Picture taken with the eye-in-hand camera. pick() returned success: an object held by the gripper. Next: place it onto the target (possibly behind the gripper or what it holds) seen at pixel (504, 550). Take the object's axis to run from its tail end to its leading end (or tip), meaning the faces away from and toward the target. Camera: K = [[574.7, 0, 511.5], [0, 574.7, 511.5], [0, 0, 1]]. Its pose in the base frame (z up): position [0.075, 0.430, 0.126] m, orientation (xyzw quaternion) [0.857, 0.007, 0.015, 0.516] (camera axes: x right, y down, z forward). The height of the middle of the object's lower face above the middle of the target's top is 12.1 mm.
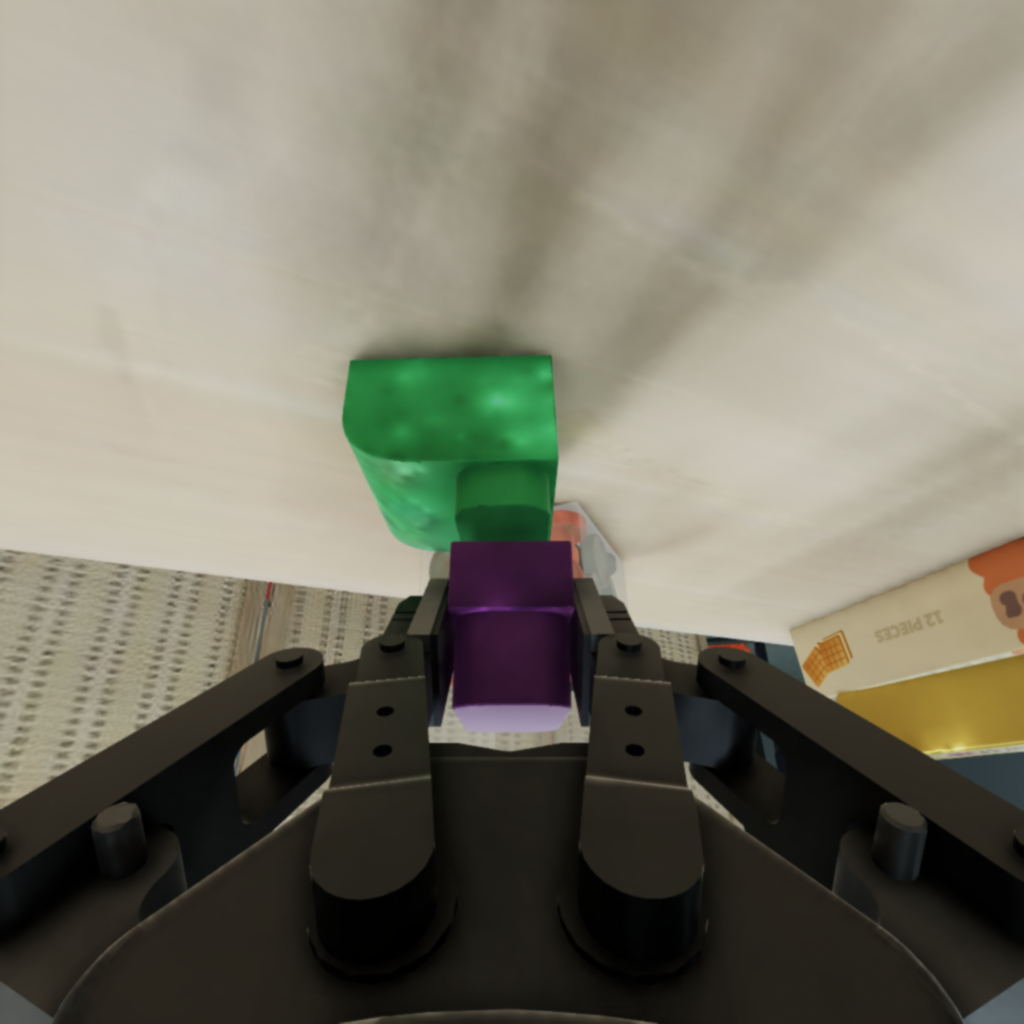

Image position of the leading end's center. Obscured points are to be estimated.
(511, 582)

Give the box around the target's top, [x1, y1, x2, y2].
[454, 505, 550, 583]

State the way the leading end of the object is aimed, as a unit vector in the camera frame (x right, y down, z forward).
[-0.01, -0.89, 0.45]

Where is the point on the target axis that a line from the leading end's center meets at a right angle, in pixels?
(505, 586)

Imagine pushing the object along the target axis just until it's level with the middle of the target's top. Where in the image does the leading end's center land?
(510, 546)

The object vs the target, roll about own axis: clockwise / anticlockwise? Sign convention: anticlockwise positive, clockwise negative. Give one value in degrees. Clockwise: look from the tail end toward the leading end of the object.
-1

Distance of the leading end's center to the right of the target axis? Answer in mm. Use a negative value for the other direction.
2

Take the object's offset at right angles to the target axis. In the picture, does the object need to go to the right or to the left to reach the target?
It needs to go to the left.

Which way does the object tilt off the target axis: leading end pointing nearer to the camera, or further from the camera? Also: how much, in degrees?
nearer, 1°

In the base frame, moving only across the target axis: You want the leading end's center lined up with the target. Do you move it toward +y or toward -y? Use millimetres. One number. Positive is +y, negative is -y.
-3

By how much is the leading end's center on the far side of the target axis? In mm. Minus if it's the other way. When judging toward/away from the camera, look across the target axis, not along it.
-3

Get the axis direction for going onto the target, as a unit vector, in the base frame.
[0.00, 0.00, -1.00]

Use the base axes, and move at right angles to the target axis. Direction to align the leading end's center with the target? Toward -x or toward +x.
-x

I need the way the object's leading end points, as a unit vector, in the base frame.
[0.01, 0.02, -1.00]

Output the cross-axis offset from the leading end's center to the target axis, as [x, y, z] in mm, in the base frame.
[-1.8, -3.0, 0.0]

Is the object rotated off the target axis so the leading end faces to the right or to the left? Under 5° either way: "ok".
ok
